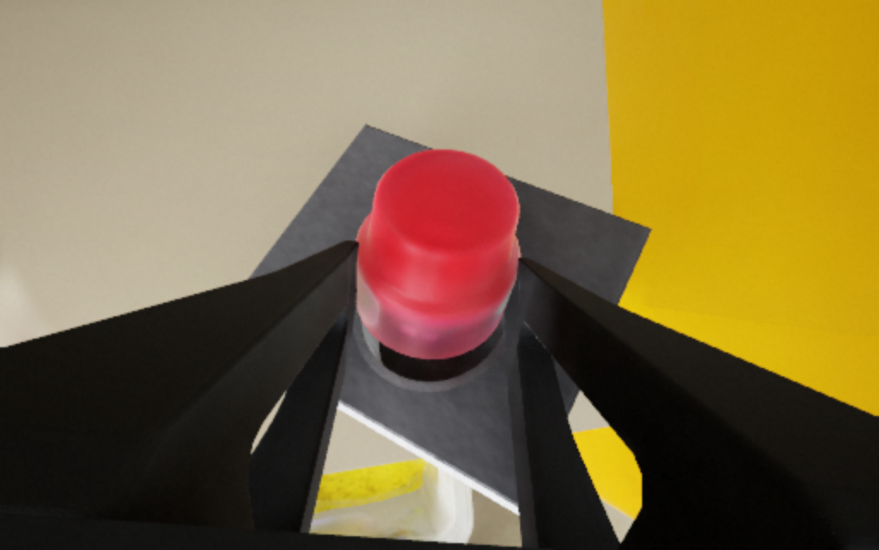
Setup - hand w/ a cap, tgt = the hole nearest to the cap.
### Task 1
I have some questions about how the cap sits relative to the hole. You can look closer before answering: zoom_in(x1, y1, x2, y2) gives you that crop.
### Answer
zoom_in(320, 160, 610, 450)
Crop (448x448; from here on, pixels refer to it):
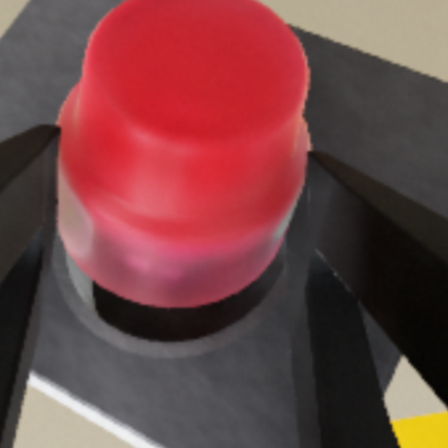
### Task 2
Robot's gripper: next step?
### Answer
Tilt the cap's back end 16 degrees left and 8 degrees towards the camera, pivoting on its leading end. Move the cap 1 mm towards the camera. Then guide it straight in.
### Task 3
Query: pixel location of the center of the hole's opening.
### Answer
[177, 227]
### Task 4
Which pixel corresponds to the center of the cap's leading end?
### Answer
[172, 203]
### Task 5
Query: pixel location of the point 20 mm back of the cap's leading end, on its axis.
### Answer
[188, 109]
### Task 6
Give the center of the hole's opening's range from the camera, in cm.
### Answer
12.3 cm
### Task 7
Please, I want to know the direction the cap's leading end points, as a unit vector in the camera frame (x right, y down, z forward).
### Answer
[-0.11, 0.62, 0.77]
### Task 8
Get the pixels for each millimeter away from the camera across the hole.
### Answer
5.9
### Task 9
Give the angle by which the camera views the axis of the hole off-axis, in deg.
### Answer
24
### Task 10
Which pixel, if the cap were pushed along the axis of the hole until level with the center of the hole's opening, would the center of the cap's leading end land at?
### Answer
[178, 223]
